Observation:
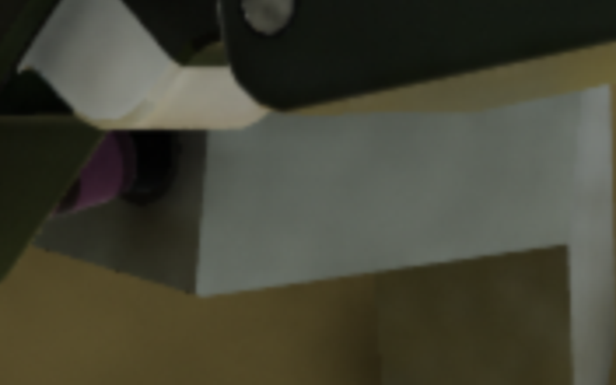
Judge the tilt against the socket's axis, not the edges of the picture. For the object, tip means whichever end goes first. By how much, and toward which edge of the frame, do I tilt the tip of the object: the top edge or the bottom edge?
8° toward the bottom edge

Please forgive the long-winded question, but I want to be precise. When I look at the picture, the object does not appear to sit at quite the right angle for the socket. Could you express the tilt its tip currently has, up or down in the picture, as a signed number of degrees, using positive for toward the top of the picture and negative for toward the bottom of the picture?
+8°

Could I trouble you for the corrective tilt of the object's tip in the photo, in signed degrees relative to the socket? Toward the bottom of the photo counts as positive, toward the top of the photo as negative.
+8°

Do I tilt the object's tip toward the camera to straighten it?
No.

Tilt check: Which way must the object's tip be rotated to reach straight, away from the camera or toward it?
The tip must be rotated 7° away from the camera.
